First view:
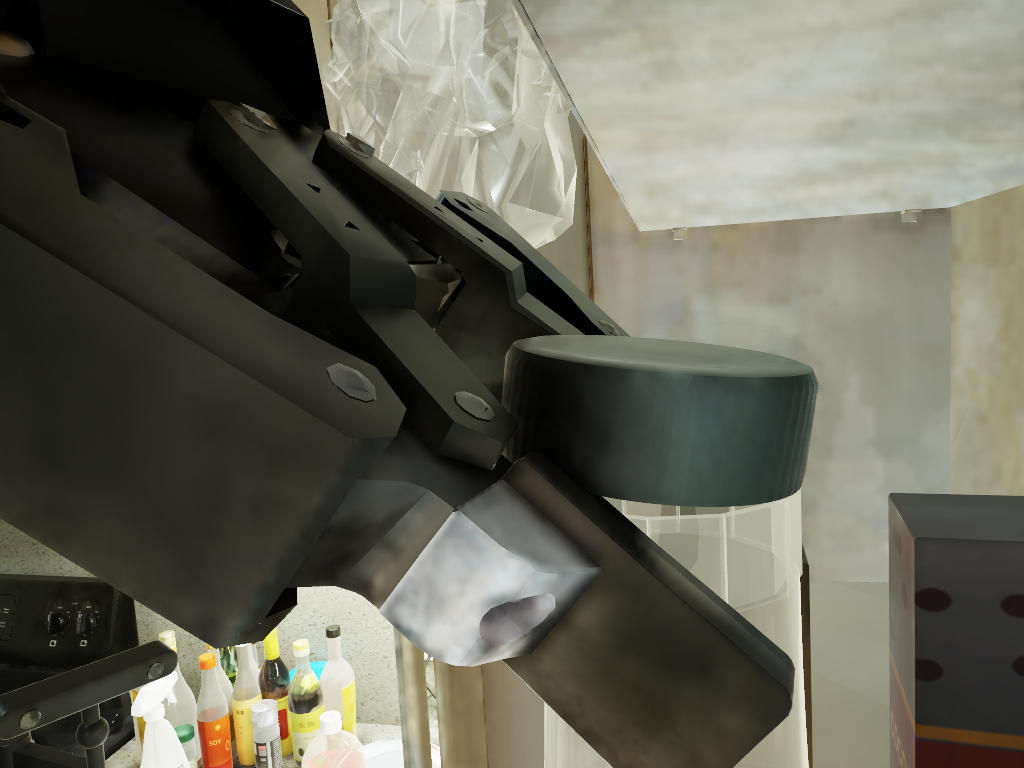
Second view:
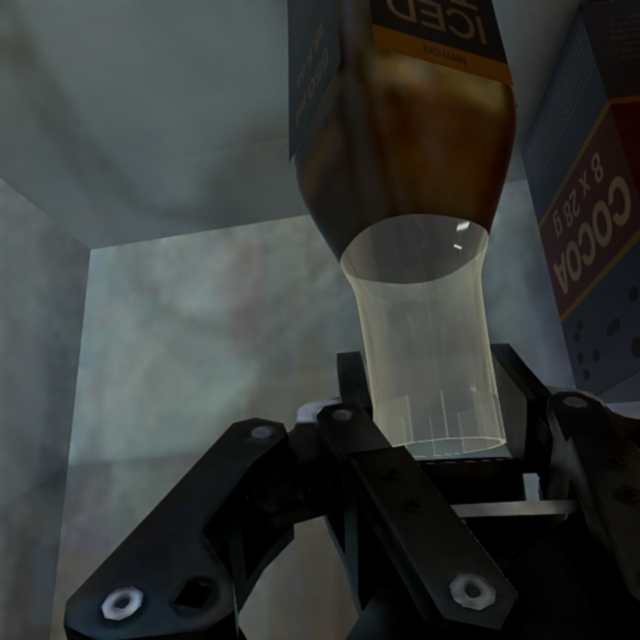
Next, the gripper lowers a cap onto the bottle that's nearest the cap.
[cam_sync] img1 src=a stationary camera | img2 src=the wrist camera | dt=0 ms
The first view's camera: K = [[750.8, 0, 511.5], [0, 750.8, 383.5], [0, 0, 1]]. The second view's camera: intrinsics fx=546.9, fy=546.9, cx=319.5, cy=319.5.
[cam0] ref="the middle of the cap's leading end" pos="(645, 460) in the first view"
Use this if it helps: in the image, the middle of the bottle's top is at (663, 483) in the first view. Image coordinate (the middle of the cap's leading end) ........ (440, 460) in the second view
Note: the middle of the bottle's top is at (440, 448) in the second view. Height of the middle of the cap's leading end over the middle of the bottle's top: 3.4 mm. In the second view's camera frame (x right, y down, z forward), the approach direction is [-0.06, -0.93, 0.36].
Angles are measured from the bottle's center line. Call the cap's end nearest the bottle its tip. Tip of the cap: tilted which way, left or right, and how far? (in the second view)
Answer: 2° to the right

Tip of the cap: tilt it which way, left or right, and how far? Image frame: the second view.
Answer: 2° to the left

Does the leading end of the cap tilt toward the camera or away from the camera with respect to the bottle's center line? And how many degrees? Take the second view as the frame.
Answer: Toward, 8°

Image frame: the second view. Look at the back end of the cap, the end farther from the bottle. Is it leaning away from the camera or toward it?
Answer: Away

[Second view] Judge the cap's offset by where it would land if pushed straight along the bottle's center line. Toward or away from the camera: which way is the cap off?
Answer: Toward the camera

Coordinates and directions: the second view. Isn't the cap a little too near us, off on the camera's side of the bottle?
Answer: Yes
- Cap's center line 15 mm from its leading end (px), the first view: (656, 353)
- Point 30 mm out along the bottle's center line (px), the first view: (656, 266)
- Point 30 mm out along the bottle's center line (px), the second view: (456, 567)
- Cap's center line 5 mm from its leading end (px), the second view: (442, 479)
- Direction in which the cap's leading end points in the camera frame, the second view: [-0.05, -0.97, 0.23]
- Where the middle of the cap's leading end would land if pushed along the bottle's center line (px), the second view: (438, 447)
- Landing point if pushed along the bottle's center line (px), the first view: (646, 484)
